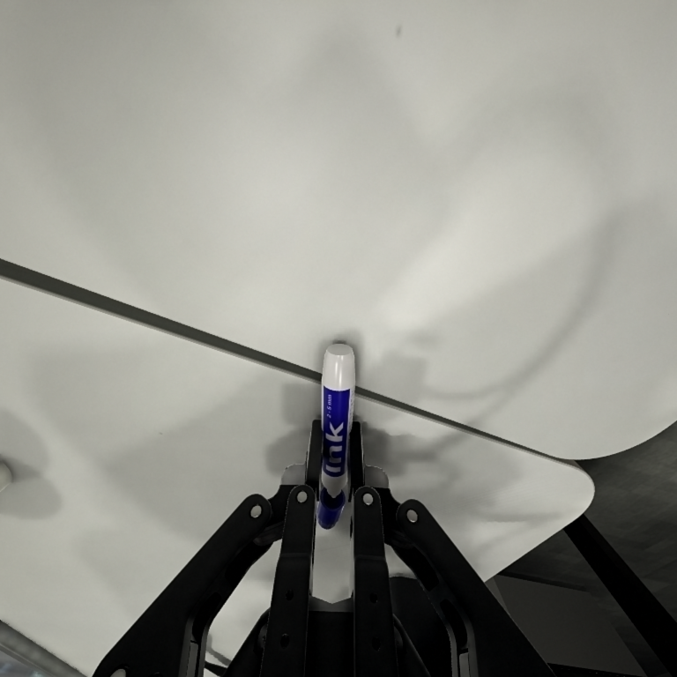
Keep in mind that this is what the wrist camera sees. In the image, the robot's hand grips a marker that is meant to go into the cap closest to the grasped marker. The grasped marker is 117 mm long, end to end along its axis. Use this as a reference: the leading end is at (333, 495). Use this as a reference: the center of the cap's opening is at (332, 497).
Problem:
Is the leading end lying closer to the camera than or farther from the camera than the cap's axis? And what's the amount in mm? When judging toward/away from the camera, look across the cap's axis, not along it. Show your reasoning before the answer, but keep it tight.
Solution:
Leading end at (333, 495), cap at (332, 497)
Gap along the axis ≈ 2.9 mm
Pushed straight in, it lands at (333, 497)
Its miss has a component of 0.0 px closer to the camera
Scale that way ≈ 1.42 px/mm
Offset = 0.0 / 1.42 = 0.0 mm
So: 0.0 mm

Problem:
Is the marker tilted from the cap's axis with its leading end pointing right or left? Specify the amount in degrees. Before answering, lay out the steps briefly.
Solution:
Leading end at (333, 495)
50 mm back along its center line: (336, 445)
If it were straight, that would be at (347, 445)
The difference has a component of 11.3 px left
At about 1.63 px/mm, that's 11.3 / 1.63 = 6.9 mm
Its rear end leans asin(6.9 / 50) = 8° that way, so its leading end points right
So: 8 degrees right

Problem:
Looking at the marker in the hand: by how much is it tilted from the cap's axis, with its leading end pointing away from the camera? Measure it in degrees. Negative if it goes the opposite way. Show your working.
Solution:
Leading end at (333, 495)
50 mm back along its center line: (336, 445)
If it were straight, that would be at (347, 445)
The difference has a component of 2.9 px closer to the camera
At about 1.31 px/mm, that's 2.9 / 1.31 = 2.2 mm
Its rear end leans asin(2.2 / 50) = 3° that way, so its leading end points farther from the camera
So: +3

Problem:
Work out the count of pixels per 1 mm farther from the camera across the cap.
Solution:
1.4

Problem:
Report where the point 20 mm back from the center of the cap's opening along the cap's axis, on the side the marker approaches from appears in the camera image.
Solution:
(337, 479)

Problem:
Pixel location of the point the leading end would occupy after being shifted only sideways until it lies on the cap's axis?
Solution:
(333, 494)
